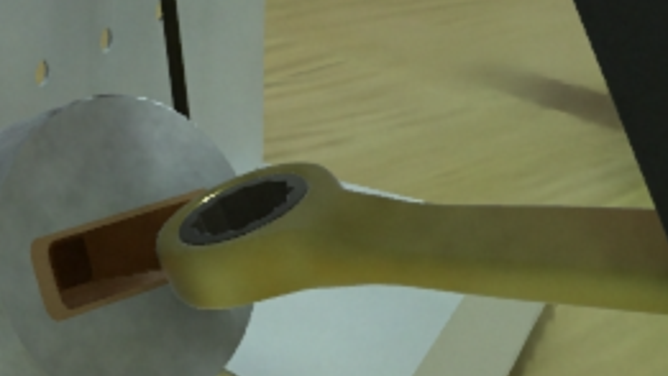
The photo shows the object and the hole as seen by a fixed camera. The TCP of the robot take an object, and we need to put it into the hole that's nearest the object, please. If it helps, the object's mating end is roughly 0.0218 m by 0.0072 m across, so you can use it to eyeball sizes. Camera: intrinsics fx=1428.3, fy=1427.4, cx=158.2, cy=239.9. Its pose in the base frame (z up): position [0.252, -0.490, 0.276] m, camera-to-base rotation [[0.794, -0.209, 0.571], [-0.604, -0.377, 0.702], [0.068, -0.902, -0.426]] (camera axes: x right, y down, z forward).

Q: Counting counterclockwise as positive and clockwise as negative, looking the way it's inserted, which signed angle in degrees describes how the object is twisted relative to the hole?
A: 17°
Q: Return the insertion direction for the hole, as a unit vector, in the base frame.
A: [0.00, 0.87, -0.48]
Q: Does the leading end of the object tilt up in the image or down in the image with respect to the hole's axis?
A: Up
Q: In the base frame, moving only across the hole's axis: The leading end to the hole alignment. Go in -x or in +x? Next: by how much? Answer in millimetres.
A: -x, 7 mm
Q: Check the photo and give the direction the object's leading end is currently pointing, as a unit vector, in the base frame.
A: [-0.01, 0.94, -0.34]
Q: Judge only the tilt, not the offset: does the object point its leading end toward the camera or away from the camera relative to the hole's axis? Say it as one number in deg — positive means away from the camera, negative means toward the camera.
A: -1
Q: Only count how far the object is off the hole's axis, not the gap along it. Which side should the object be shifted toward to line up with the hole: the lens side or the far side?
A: the lens side
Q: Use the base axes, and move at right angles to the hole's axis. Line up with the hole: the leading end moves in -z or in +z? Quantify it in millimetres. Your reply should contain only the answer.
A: -z, 1 mm
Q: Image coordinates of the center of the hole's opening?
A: (134, 252)
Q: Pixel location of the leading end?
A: (192, 229)
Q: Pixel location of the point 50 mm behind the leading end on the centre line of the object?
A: (536, 251)
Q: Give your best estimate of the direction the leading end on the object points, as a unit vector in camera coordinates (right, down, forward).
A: [-0.60, -0.05, 0.80]
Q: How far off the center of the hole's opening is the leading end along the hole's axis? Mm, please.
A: 3 mm
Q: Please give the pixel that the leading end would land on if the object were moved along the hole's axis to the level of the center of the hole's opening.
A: (178, 232)
